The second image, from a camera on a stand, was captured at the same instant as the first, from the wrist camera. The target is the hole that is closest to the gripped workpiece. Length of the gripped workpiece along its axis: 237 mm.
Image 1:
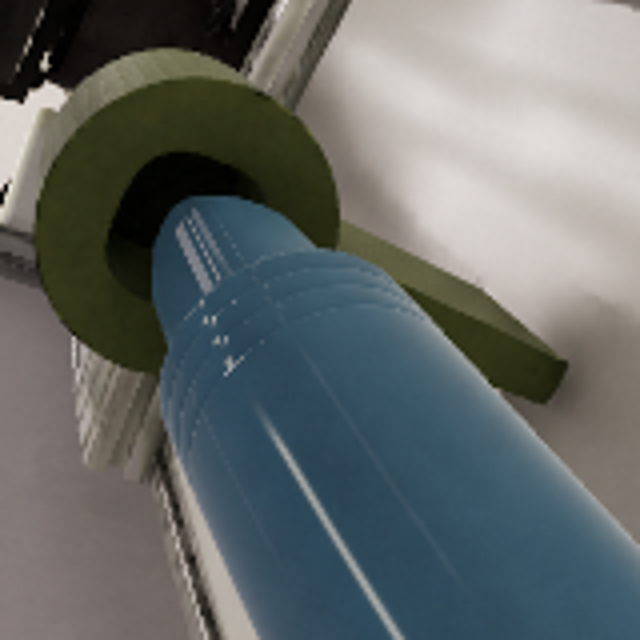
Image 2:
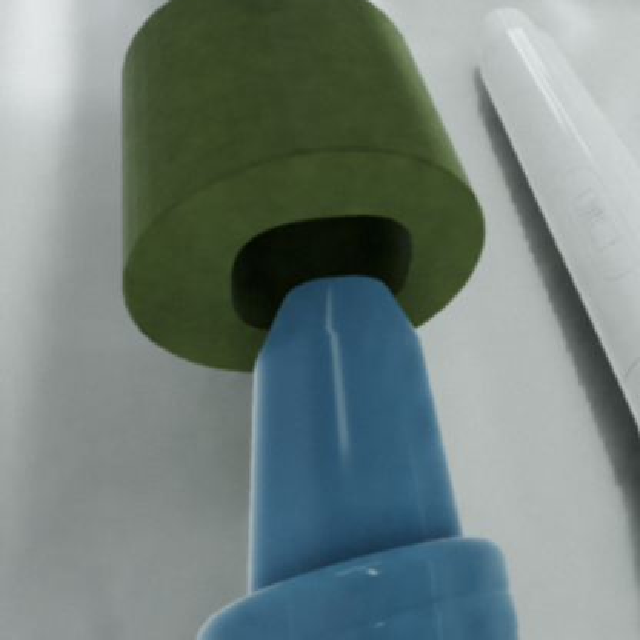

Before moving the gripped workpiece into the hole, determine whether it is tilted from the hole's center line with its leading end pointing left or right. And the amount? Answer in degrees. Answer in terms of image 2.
Right, 7°
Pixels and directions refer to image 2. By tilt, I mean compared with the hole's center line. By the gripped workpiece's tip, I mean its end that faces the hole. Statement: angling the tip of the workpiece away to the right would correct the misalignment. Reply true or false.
false
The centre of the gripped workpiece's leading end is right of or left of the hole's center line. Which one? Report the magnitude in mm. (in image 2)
Right, 0.2 mm
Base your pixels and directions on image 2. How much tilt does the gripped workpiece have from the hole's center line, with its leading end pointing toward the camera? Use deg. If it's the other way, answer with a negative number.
8
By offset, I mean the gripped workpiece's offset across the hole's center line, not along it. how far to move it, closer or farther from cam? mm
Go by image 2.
closer, 2.6 mm
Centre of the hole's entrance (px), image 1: (190, 234)
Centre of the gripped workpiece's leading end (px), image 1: (210, 242)
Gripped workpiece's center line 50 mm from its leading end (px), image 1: (333, 440)
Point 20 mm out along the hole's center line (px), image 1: (209, 277)
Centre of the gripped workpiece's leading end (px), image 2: (334, 304)
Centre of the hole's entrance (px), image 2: (326, 275)
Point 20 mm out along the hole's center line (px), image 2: (356, 399)
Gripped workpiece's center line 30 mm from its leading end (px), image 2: (355, 531)
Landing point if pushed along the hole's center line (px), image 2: (330, 286)
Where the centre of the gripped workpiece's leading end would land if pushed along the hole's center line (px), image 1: (207, 236)
